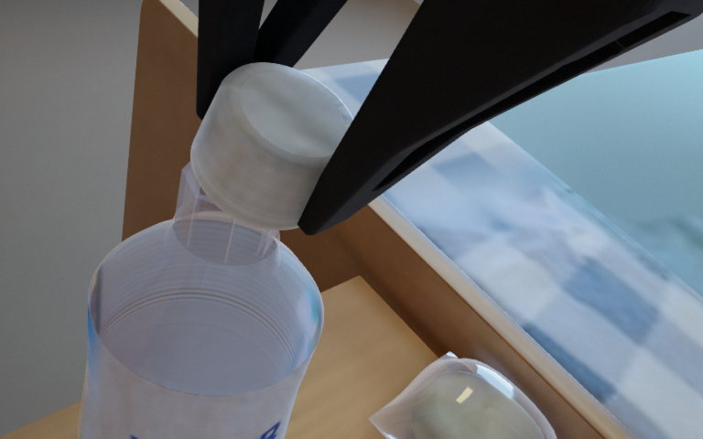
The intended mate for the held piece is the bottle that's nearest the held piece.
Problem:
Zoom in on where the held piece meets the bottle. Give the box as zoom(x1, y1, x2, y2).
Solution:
zoom(100, 80, 380, 360)
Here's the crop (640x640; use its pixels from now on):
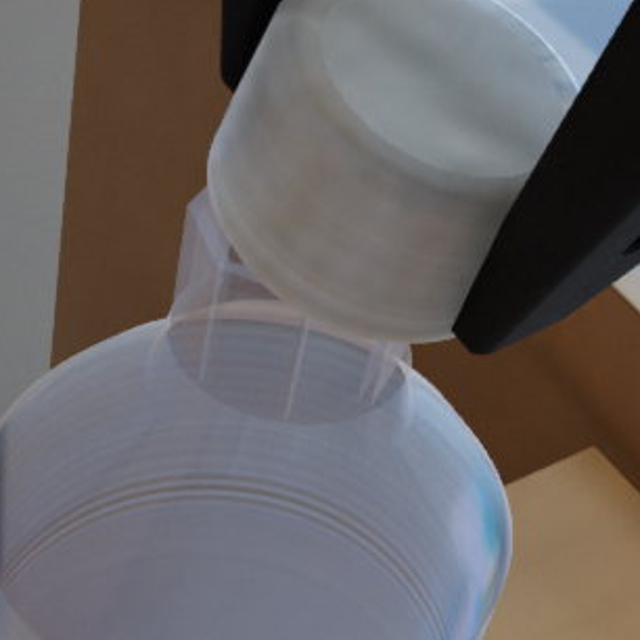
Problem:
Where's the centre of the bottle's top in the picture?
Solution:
(313, 225)
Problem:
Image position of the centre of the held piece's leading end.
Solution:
(360, 223)
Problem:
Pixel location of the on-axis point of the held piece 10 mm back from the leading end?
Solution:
(402, 151)
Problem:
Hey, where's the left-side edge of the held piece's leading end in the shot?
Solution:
(216, 167)
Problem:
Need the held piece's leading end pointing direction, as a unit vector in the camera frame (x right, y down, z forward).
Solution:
[-0.46, 0.57, 0.68]
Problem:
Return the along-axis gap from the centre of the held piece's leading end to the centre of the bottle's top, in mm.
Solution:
9
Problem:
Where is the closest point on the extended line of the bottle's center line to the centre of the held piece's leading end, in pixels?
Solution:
(328, 155)
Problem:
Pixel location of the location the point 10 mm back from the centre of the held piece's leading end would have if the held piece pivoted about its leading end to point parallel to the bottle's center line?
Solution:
(382, 132)
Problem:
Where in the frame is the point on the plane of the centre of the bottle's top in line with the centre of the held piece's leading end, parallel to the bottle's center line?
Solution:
(343, 294)
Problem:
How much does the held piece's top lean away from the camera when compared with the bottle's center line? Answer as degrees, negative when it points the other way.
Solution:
-9
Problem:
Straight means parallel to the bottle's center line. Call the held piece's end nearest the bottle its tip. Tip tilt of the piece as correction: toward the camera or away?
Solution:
As correction, the tip should be tilted 9° toward the camera.
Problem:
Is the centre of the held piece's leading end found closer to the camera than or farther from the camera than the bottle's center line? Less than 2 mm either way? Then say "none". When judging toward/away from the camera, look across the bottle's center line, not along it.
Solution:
closer
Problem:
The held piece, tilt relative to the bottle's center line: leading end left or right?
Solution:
left
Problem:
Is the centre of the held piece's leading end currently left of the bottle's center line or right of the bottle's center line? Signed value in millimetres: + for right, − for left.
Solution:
4
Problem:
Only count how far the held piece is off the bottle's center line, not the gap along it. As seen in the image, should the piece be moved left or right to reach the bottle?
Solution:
Left
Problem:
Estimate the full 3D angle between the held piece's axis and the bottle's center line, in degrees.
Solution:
15
